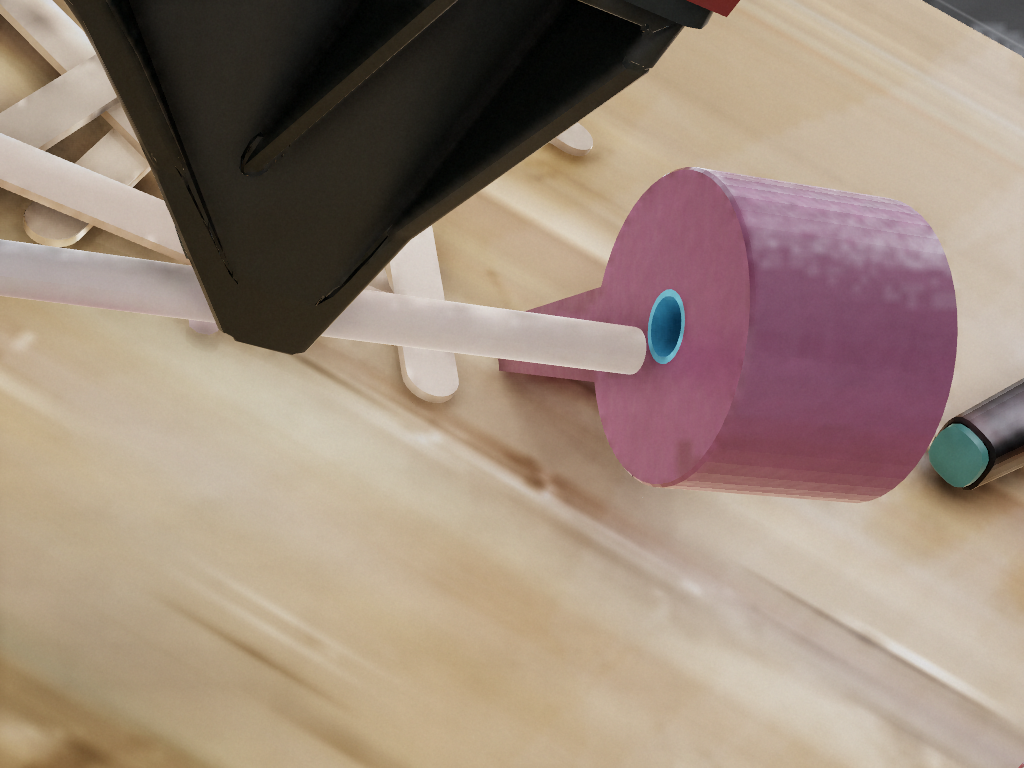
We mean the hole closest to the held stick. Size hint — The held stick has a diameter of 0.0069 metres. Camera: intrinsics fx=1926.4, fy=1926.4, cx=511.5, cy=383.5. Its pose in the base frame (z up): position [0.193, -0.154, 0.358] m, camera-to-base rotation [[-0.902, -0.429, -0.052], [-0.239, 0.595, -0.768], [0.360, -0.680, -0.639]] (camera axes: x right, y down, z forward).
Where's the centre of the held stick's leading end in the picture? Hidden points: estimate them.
(635, 351)
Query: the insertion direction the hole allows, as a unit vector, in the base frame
[-0.88, -0.48, 0.00]
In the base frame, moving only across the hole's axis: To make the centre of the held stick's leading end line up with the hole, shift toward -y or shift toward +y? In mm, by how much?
0 mm
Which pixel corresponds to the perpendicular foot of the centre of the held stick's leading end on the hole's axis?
(648, 324)
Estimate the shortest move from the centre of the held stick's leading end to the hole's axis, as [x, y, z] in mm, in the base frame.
[0.2, -0.4, 5.1]
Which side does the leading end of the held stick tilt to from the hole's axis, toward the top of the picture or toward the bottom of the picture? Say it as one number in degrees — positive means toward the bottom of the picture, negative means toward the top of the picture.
1
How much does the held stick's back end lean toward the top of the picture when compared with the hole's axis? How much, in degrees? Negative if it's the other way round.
1
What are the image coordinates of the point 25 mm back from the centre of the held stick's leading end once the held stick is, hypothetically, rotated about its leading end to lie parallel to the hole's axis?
(478, 333)
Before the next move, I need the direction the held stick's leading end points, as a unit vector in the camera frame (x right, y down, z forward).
[0.89, 0.11, 0.44]
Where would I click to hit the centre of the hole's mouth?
(665, 326)
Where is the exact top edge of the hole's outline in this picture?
(669, 295)
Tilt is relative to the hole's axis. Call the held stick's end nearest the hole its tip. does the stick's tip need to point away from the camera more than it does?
no
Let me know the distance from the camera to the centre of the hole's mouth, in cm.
28.0 cm
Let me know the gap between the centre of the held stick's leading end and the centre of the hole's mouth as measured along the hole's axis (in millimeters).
3
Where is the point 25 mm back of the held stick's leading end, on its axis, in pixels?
(481, 330)
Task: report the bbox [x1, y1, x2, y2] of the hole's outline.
[650, 295, 681, 357]
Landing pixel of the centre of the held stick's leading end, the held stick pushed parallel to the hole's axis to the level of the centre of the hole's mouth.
(652, 353)
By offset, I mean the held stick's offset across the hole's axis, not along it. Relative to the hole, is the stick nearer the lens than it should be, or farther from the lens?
Farther
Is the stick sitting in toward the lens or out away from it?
out
